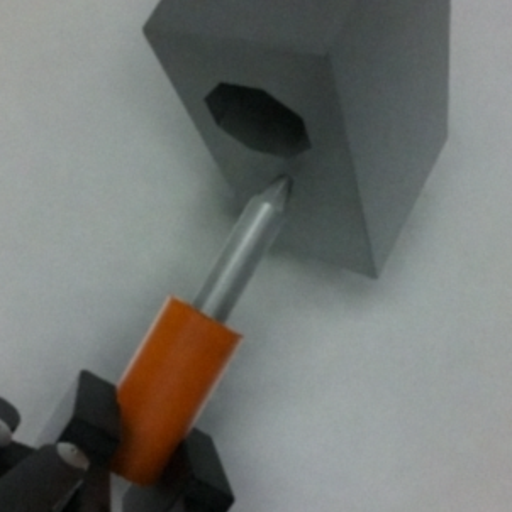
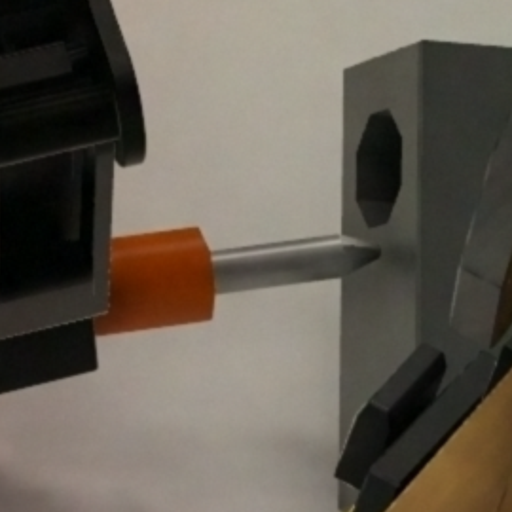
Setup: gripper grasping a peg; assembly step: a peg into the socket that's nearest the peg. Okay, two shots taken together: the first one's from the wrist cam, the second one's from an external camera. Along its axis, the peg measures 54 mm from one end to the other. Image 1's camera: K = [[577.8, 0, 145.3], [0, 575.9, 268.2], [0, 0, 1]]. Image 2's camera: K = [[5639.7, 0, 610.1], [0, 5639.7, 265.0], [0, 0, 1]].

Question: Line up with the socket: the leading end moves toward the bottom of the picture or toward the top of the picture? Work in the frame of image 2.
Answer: up

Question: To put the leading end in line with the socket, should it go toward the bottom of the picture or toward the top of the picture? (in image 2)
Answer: up

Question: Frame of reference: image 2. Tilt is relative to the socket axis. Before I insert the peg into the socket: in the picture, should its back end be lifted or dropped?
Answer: Lifted

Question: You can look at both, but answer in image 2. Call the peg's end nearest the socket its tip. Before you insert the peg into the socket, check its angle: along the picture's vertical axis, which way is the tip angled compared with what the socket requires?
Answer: Up

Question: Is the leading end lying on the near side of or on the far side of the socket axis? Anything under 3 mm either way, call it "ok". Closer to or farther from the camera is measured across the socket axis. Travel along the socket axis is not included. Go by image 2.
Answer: near side

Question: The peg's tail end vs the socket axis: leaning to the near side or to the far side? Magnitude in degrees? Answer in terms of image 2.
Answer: 5 degrees to the far side

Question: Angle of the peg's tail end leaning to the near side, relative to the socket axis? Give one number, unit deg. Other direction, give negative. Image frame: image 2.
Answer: -5
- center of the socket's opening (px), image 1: (256, 122)
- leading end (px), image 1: (287, 175)
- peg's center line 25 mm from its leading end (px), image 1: (210, 309)
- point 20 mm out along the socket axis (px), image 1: (191, 235)
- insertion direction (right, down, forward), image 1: [0.49, -0.85, 0.18]
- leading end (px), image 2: (379, 250)
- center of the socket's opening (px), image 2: (378, 168)
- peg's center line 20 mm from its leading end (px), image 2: (242, 269)
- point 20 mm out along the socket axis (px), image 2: (246, 159)
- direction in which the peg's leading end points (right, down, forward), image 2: [0.93, -0.13, 0.34]
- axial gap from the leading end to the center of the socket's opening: 0.9 mm
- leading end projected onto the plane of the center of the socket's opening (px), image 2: (385, 251)
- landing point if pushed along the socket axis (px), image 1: (289, 171)

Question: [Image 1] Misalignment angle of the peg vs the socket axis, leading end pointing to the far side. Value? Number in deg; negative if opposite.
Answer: -12

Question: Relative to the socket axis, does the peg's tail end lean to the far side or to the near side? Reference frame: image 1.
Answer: far side
